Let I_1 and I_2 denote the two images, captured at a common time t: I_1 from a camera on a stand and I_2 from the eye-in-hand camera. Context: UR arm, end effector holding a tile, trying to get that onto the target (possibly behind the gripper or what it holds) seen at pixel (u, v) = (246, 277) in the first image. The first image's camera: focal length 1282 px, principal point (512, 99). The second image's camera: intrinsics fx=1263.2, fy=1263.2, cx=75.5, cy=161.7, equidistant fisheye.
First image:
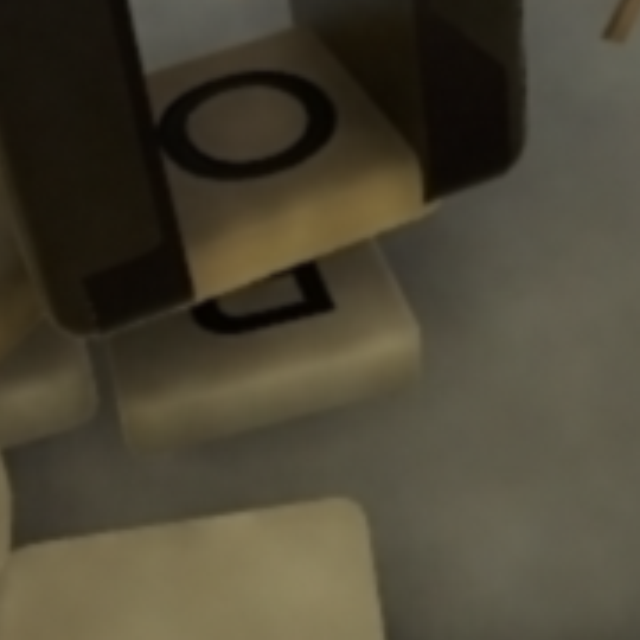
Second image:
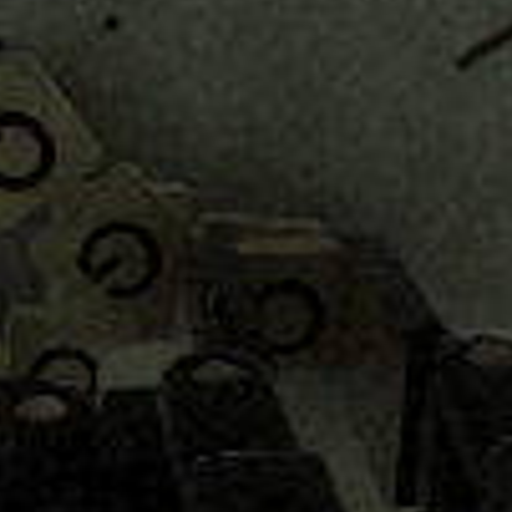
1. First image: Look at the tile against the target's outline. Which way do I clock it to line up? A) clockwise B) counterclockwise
A

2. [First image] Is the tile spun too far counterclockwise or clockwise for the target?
Counterclockwise

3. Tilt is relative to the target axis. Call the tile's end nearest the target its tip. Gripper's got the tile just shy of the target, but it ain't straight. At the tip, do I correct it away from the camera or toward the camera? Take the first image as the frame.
Toward

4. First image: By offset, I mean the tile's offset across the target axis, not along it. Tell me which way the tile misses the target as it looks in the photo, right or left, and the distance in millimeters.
Right, 1.1 millimeters

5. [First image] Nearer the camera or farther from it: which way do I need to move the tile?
Nearer the camera.

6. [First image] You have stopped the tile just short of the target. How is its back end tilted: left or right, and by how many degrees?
Left, 4°
